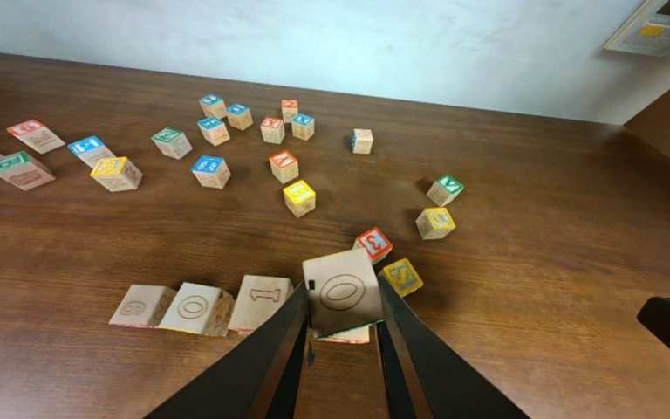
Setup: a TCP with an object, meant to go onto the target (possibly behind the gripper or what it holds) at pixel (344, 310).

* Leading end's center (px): (341, 299)
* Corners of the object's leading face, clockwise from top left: (309, 278), (359, 266), (377, 323), (319, 340)
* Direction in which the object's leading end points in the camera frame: [0.01, 0.55, 0.83]
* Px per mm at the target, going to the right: 1.6
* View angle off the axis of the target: 11 degrees

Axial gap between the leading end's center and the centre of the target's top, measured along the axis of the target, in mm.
Can't tell exactly from nearly end-on: probably 15 to 30 mm. A look from the side would settle it.
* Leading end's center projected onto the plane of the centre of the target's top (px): (337, 306)
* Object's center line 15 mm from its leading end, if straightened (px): (345, 292)
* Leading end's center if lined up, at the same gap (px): (349, 304)

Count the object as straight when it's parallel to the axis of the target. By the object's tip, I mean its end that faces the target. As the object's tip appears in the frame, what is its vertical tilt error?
Tip tilted up

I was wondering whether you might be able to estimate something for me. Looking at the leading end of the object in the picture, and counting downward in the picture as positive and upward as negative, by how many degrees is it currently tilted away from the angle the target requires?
-2°

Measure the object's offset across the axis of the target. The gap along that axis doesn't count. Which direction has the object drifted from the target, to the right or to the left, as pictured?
It has drifted to the left.

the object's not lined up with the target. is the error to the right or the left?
to the left

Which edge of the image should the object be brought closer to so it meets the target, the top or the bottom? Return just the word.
bottom

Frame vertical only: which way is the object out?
Toward the top

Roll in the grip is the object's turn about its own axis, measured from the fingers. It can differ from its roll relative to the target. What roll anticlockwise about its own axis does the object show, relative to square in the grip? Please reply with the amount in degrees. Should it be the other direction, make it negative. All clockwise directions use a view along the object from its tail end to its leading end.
15

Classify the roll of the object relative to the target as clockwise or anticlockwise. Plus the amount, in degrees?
17 degrees anticlockwise

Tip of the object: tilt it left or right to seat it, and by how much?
Left by 5°
